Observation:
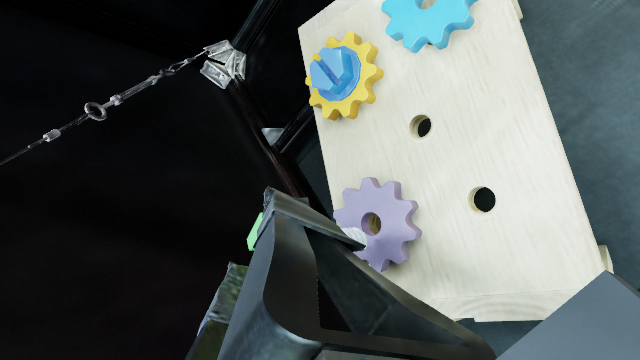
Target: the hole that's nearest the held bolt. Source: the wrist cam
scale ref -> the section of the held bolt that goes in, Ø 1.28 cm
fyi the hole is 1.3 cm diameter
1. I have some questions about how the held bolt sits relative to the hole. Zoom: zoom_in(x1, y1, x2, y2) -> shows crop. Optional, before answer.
zoom_in(310, 200, 410, 300)
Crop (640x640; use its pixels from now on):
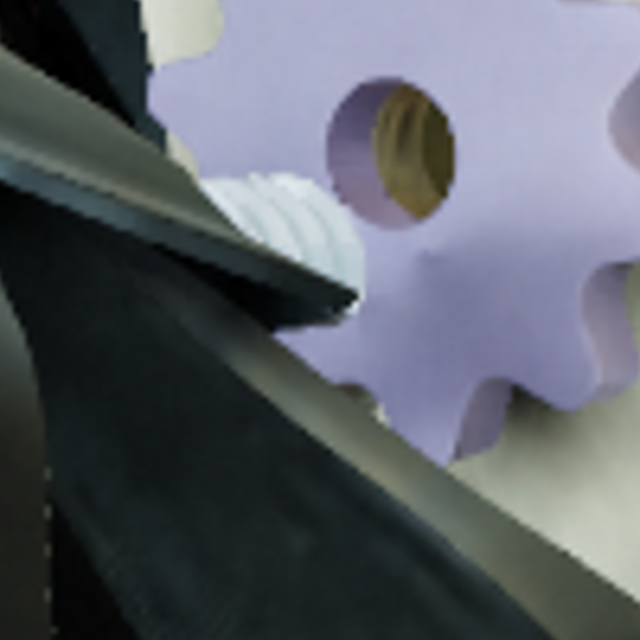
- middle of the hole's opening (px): (388,153)
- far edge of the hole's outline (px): (325,163)
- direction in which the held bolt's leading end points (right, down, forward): [0.68, 0.08, 0.73]
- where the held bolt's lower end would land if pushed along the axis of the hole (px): (449,233)
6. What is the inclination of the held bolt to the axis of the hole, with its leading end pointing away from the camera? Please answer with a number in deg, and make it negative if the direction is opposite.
-3
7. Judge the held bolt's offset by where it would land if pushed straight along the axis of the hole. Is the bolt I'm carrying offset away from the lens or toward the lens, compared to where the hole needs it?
It's offset toward the lens.
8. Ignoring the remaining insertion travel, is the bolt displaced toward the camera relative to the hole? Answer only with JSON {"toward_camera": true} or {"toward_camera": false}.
{"toward_camera": true}
